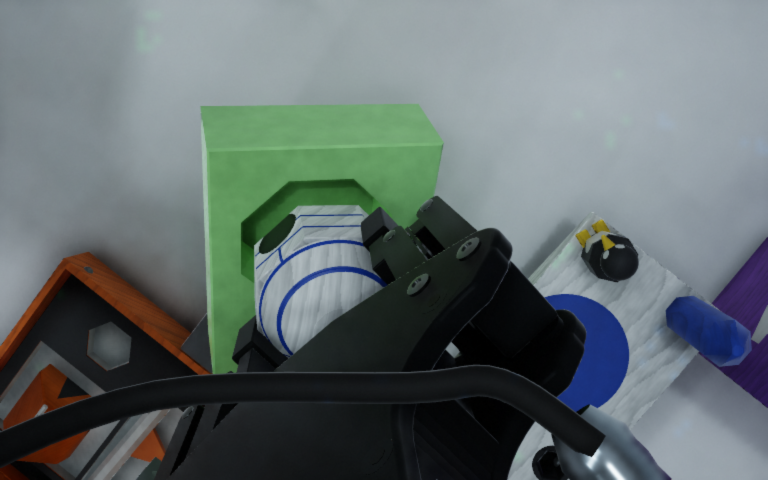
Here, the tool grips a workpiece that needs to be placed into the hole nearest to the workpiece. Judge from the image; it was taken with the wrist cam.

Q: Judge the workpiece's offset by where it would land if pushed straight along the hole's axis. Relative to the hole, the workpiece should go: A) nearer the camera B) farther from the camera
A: A
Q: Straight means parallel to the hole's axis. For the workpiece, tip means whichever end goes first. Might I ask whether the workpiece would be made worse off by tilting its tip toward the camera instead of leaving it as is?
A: No
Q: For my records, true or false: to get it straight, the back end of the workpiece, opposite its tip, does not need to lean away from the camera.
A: False
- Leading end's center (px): (325, 269)
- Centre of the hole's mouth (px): (316, 244)
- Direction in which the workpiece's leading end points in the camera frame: [-0.19, -0.45, 0.87]
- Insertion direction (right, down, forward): [-0.26, -0.58, 0.77]
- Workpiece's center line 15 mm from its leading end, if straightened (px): (337, 305)
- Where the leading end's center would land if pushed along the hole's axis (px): (319, 249)
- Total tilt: 10.7°
